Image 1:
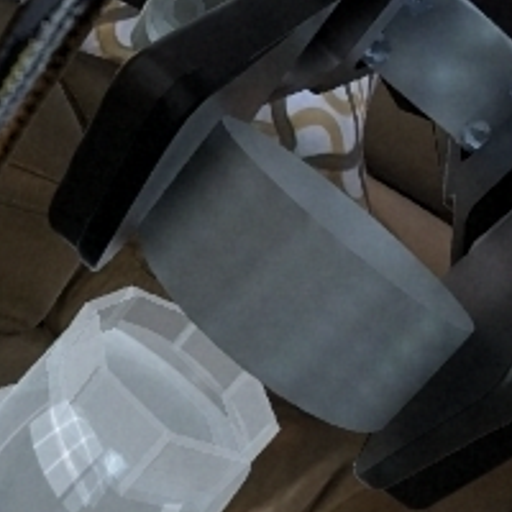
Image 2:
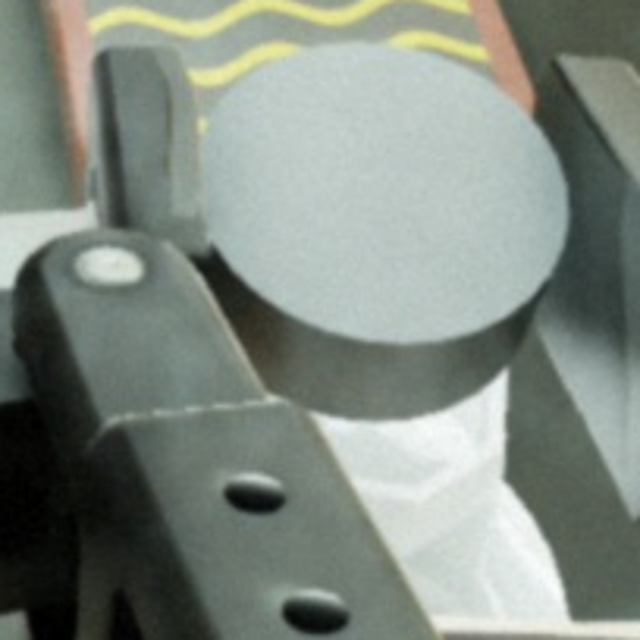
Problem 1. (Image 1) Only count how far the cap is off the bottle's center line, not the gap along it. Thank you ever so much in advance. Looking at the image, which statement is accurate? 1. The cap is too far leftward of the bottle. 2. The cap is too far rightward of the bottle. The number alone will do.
2

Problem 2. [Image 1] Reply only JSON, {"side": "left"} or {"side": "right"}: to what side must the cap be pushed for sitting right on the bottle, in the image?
{"side": "left"}

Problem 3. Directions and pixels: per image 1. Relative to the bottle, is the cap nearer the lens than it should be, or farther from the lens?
Nearer

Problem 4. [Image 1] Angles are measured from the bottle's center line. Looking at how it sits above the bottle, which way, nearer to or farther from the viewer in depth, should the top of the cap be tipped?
Toward the viewer
